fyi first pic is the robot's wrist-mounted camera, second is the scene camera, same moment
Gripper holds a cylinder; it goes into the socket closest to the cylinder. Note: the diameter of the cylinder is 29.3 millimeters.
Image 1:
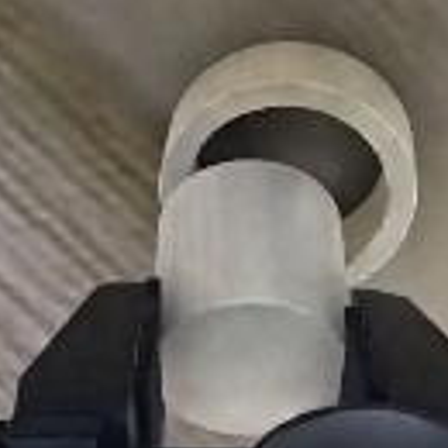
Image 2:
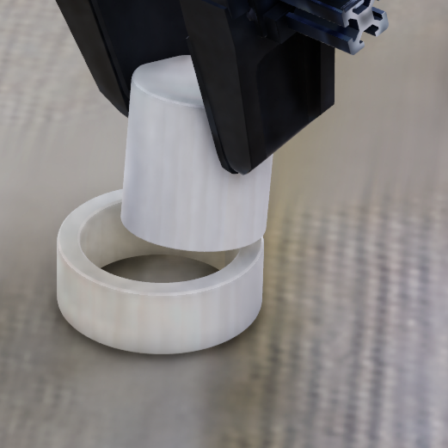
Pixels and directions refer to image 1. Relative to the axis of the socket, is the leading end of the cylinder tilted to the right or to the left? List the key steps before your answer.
Leading end at (249, 229)
30 mm back along its center line: (251, 369)
If it were straight, that would be at (237, 345)
The difference has a component of 16.7 px to the right
At about 7.03 px/mm, that's 16.7 / 7.03 = 2.4 mm
Its rear end leans asin(2.4 / 30) = 5° that way, so its leading end points to the left
So: left
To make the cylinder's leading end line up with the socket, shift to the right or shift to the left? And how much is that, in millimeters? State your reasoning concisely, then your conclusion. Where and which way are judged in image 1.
Leading end at (249, 229), socket at (286, 197)
Gap along the axis ≈ 4.5 mm
Pushed straight in, it lands at (251, 214)
Its miss has a component of 33.6 px to the left
Scale that way ≈ 6.13 px/mm
Offset = 33.6 / 6.13 = 5.5 mm
So: 5.5 mm right
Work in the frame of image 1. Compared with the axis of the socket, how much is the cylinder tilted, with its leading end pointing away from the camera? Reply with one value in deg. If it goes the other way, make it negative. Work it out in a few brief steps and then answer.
Leading end at (249, 229)
30 mm back along its center line: (251, 369)
If it were straight, that would be at (237, 345)
The difference has a component of 24.6 px further from the camera
At about 5.48 px/mm, that's 24.6 / 5.48 = 4.5 mm
Its rear end leans asin(4.5 / 30) = 9° that way, so its leading end points nearer to the camera
So: -9
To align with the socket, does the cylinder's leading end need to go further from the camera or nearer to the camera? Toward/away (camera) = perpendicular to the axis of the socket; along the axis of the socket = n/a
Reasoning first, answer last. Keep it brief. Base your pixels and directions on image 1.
Image 1: leading end at (249, 229), socket at (286, 197)
Image 2: leading end at (193, 223), socket at (160, 237)
Let g be the gap along the axis, d the offset away from image 1's camera, and s the offset to the right in image 1
s ≈ -5.5 mm
In image 1 it looks 5.6 mm out along the axis: 0.52 g + 0.85 d + 0.02 s = 5.6
In image 2 it looks 3.0 mm out along the axis: 0.85 g + 0.35 d + 0.41 s = 3.0
Solving: g = 4.6 mm, d = 3.9 mm
So: nearer
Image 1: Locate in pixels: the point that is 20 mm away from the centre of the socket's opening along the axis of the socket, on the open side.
(281, 267)
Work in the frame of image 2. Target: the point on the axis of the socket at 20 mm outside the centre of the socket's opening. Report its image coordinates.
(161, 152)
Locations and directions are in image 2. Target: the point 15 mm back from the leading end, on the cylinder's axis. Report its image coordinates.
(199, 153)
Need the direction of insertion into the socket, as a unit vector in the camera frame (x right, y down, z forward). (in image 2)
[0.00, 0.85, 0.53]
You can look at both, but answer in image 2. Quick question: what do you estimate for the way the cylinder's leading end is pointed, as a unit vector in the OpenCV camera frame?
[-0.07, 0.92, 0.39]
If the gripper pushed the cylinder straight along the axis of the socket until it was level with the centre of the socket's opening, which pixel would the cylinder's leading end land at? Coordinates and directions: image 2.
(192, 242)
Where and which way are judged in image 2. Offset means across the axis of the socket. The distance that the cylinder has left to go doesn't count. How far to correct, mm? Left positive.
6.5 mm
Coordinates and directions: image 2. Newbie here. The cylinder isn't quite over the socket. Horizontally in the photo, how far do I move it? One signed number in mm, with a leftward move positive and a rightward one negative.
+6.5 mm
